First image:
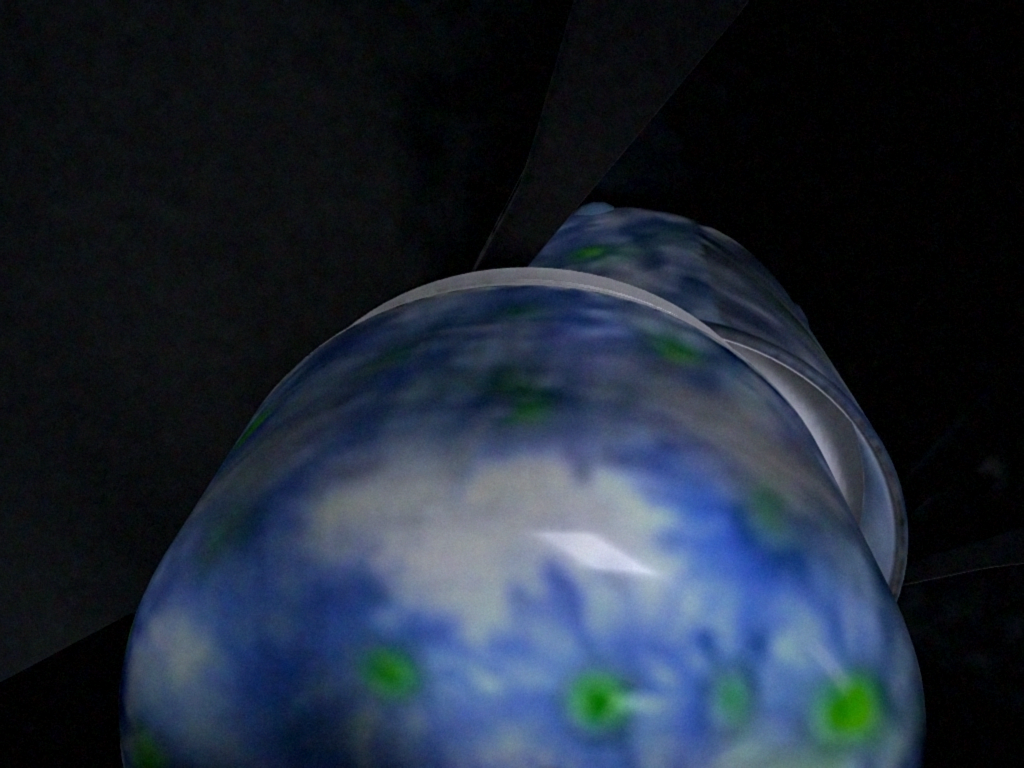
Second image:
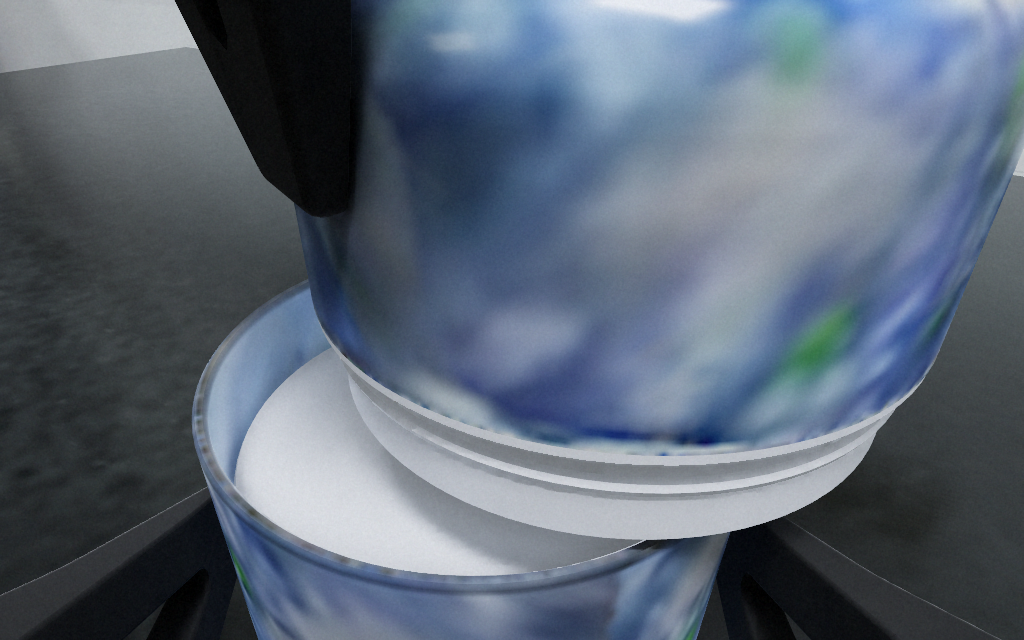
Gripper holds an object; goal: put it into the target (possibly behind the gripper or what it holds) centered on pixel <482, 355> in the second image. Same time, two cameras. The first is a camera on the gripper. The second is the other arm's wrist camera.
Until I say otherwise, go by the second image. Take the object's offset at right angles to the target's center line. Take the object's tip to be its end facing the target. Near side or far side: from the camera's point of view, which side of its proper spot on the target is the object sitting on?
Far side
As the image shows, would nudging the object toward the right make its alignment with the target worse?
Yes
